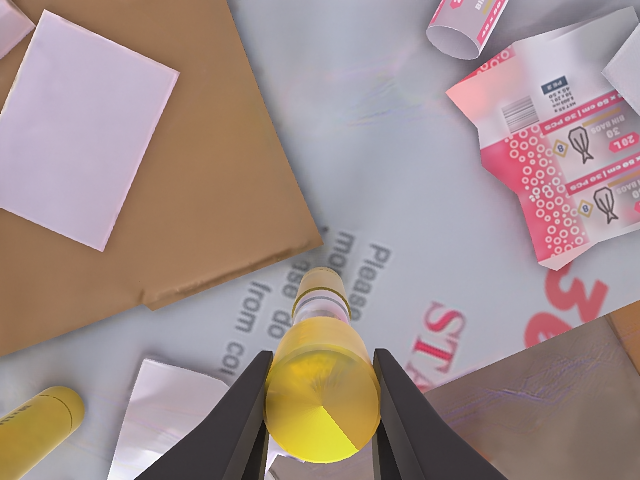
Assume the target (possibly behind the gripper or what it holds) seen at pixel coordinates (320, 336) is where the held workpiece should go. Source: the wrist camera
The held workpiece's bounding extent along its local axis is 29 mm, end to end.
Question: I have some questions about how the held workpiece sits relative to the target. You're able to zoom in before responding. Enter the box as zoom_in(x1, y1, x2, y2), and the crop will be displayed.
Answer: zoom_in(250, 280, 420, 450)
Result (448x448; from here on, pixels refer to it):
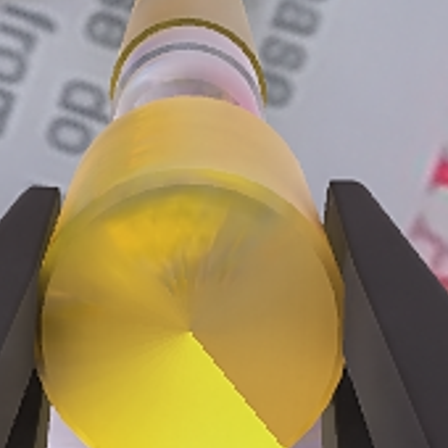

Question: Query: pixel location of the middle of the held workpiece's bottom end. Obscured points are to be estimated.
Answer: (188, 218)

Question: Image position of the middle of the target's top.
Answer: (187, 147)

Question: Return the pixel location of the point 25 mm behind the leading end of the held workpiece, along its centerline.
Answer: (189, 311)

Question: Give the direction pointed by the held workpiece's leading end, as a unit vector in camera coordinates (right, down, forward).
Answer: [0.00, -0.03, 1.00]

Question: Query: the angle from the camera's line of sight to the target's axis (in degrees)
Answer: 15.6 degrees

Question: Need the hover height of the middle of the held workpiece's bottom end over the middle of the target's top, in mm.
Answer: 32.2 mm

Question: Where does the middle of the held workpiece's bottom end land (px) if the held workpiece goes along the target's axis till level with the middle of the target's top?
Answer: (189, 136)

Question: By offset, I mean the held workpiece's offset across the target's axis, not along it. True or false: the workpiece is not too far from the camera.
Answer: True

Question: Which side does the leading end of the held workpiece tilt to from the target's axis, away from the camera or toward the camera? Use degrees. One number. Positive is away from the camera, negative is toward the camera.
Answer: 1.4

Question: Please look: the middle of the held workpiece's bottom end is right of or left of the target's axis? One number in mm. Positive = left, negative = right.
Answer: -0.3

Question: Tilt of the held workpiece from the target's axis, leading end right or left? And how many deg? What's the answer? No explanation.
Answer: Left, 0.3 degrees
